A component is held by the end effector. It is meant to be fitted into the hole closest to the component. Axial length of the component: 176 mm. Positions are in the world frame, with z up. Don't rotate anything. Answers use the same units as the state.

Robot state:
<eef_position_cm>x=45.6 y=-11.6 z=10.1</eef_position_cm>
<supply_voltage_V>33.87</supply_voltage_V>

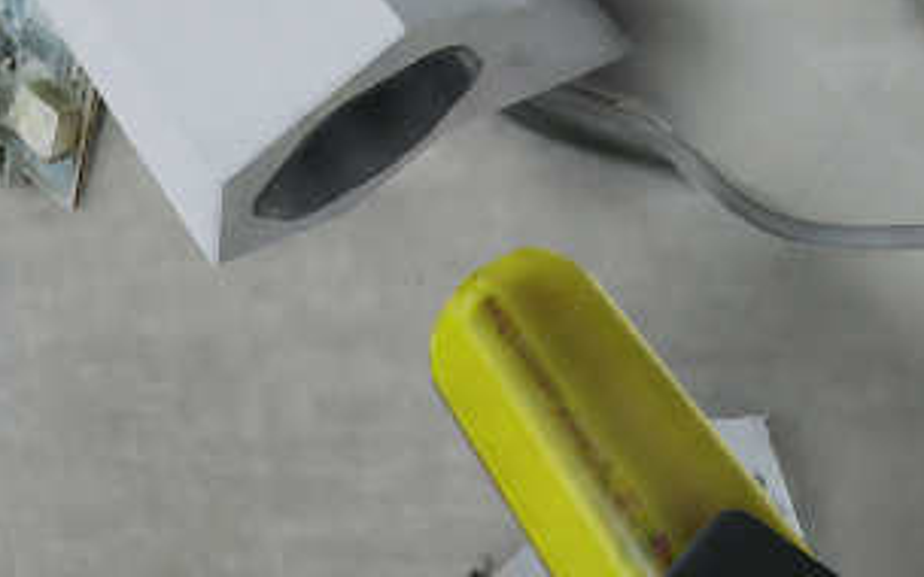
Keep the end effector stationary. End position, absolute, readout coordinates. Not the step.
x=45.6 y=-11.6 z=10.1
